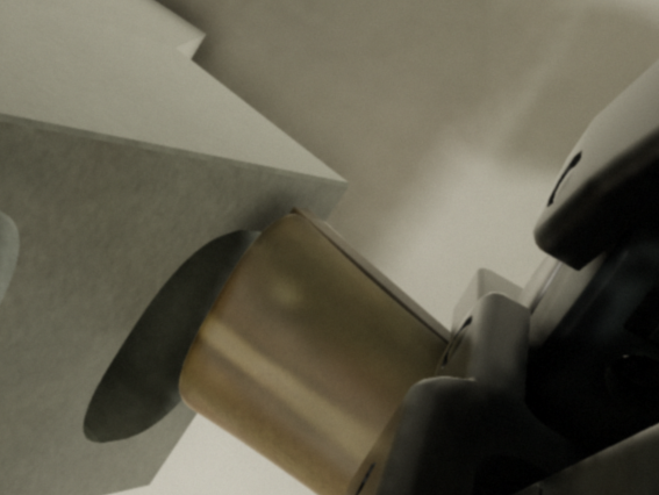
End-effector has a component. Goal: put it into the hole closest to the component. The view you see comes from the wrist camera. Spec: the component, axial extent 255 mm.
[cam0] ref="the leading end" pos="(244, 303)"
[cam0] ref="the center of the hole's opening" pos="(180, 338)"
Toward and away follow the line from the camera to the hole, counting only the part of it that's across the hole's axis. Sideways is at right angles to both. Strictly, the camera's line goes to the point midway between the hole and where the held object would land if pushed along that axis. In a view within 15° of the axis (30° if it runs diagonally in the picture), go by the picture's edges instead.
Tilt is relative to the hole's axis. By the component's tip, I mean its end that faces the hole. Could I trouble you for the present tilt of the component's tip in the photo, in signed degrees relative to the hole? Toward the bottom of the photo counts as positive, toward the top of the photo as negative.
+3.5°
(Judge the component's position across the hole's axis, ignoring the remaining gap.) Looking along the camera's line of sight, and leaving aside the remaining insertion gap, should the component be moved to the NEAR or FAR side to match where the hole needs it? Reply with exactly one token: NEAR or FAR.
NEAR
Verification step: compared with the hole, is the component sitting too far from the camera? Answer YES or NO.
YES
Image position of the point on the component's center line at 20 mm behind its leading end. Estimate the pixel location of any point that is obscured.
(351, 387)
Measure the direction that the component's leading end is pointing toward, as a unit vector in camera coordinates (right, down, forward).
[-0.70, -0.50, 0.50]
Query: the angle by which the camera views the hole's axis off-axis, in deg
65.4°
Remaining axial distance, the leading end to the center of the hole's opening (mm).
3.2 mm
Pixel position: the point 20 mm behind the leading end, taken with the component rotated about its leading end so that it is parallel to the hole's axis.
(346, 395)
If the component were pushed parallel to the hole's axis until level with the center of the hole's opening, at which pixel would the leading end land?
(229, 289)
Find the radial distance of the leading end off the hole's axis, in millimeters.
10.0 mm
